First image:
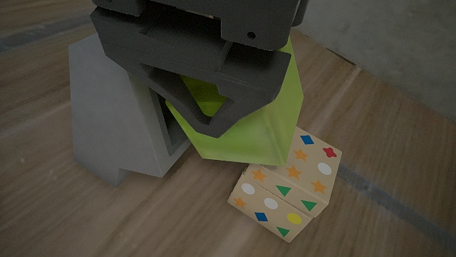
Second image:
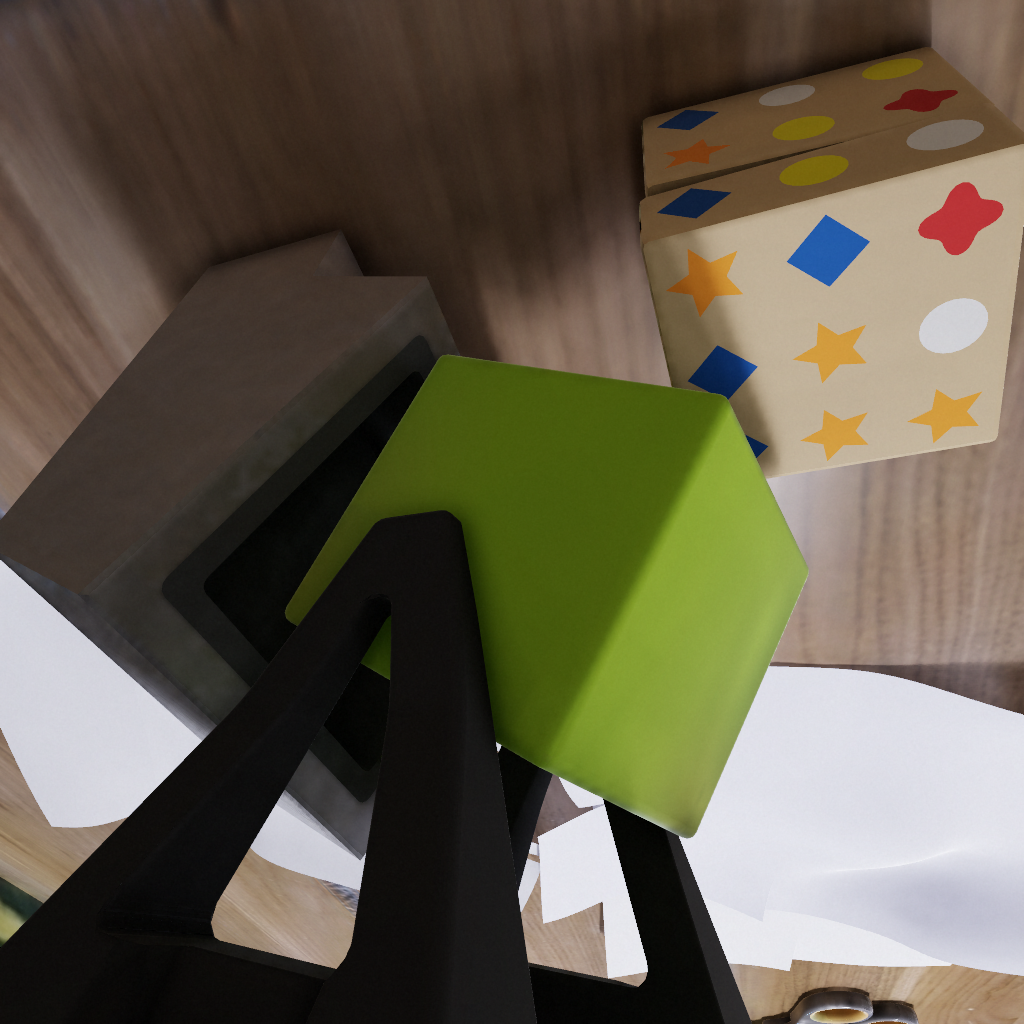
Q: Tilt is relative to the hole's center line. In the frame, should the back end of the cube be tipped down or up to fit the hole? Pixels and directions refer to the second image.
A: up
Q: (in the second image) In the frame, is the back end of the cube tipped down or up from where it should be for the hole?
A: down
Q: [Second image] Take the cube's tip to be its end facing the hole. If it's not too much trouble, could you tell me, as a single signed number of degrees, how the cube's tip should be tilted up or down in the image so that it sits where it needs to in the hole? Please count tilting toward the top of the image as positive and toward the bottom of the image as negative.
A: -4°
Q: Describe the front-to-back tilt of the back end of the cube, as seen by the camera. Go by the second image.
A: Leaning toward the camera
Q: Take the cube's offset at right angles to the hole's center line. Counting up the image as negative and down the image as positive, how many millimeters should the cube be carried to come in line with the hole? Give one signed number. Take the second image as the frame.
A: +9.0 mm
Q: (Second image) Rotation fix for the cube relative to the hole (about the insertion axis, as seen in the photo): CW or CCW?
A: CW
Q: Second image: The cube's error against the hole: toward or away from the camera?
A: Away
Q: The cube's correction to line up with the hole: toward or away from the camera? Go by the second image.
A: Toward
